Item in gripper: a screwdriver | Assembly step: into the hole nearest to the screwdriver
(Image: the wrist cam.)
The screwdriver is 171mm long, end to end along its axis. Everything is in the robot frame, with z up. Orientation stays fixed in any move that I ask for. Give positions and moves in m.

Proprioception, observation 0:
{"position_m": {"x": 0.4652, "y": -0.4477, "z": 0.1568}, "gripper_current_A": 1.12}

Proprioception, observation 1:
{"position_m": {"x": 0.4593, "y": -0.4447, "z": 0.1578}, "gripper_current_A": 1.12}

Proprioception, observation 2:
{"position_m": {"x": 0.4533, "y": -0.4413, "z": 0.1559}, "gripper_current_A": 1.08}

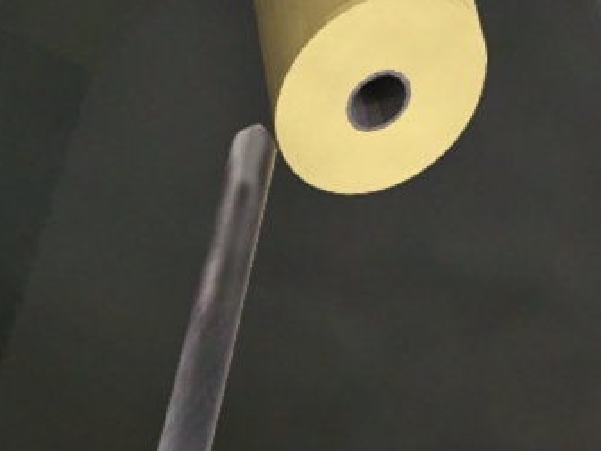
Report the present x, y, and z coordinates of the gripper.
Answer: {"x": 0.4533, "y": -0.4413, "z": 0.1559}
